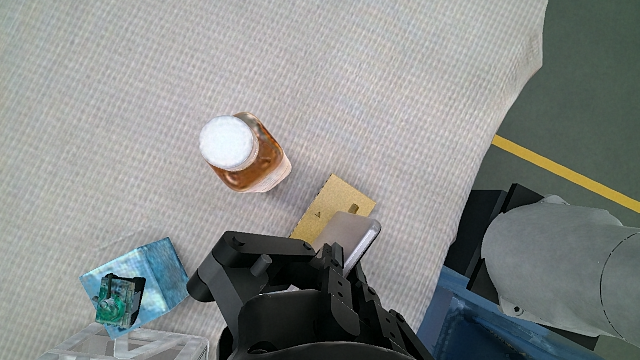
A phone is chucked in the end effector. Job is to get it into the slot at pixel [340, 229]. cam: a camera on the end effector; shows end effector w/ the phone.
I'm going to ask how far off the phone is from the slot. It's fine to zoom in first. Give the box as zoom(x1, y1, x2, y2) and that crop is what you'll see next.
zoom(210, 190, 380, 360)
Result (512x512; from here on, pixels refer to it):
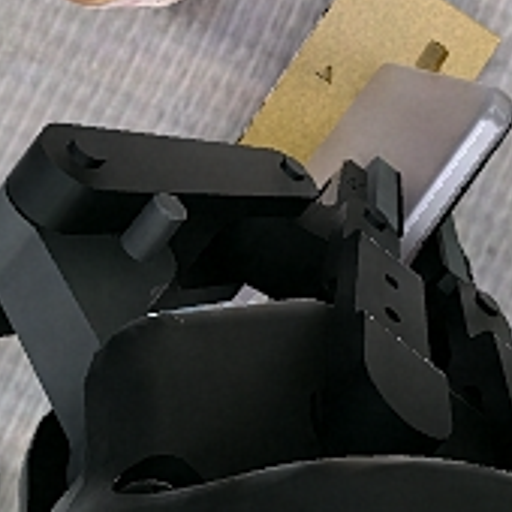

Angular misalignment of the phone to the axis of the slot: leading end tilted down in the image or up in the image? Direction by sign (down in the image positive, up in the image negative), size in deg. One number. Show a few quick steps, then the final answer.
Leading end at (335, 139)
50 mm back along its center line: (348, 158)
If it were straight, that would be at (344, 165)
The difference has a component of 6.4 px up in the image
At about 2.92 px/mm, that's 6.4 / 2.92 = 2.2 mm
Its tail end leans asin(2.2 / 50) = 3° that way, so its leading end points down in the image
So: 3

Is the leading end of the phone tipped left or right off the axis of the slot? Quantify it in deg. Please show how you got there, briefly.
Leading end at (335, 139)
50 mm back along its center line: (348, 158)
If it were straight, that would be at (344, 165)
The difference has a component of 3.5 px right
At about 2.89 px/mm, that's 3.5 / 2.89 = 1.2 mm
Its tail end leans asin(1.2 / 50) = 1° that way, so its leading end points left
So: 1° left

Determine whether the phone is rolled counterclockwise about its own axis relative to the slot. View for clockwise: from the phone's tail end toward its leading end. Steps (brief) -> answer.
Across its leading end, its midline runs from (283, 208) to (385, 72)
Matched to the slot, that would run from (288, 211) to (381, 69)
So it's rolled about 4° clockwise
So: no

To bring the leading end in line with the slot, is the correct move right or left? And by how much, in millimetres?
27.3 mm right

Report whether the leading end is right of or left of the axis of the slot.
left
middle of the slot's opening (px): (392, 118)
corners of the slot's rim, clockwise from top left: (431, 37), (451, 51), (353, 200), (333, 187)
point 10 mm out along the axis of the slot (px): (395, 122)
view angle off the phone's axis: 9°

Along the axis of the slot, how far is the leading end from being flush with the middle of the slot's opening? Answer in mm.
Can't tell exactly from nearly end-on: roughly 5 to 41 mm. A side view would help.
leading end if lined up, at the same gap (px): (401, 128)
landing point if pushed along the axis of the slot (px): (331, 128)
